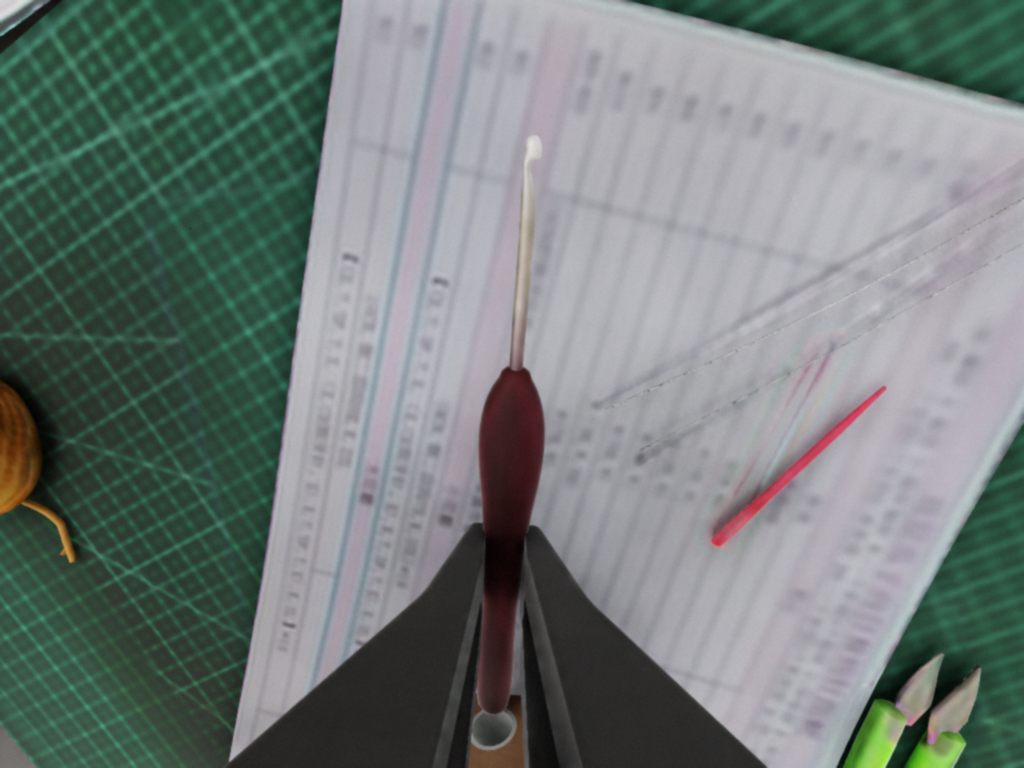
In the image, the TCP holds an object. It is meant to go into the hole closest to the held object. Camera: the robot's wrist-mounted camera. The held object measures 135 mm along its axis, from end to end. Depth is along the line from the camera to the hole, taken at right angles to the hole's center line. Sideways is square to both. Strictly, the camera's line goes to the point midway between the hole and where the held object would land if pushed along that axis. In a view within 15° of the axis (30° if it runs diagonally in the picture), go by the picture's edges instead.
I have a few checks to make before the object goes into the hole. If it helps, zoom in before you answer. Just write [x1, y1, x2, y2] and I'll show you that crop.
[400, 610, 550, 760]
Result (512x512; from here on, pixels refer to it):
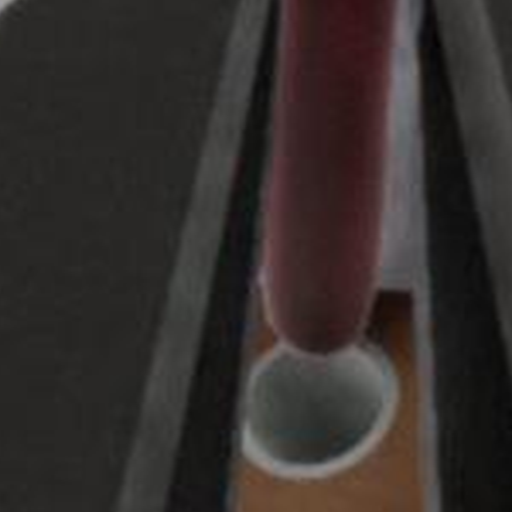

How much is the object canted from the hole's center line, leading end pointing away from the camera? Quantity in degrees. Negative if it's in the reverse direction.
11

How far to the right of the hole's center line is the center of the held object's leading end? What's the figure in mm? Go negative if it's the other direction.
2.4

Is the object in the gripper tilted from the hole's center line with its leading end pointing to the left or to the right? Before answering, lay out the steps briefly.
Leading end at [315, 329]
30 mm back along its center line: [333, 82]
If it were straight, that would be at [188, 84]
The difference has a component of 128.2 px to the right
At about 15.39 px/mm, that's 128.2 / 15.39 = 8.3 mm
Its tail end leans asin(8.3 / 30) = 16° that way, so its leading end points to the left
Answer: Left

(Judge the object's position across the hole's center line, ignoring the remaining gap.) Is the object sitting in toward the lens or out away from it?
out

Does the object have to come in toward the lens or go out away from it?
in

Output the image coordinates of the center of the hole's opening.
[315, 401]

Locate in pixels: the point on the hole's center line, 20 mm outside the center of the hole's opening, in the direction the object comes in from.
[230, 244]

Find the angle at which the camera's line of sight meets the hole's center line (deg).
33 degrees

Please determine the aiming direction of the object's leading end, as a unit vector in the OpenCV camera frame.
[-0.06, 0.86, 0.50]

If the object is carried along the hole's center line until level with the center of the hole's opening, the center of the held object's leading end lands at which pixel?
[319, 336]
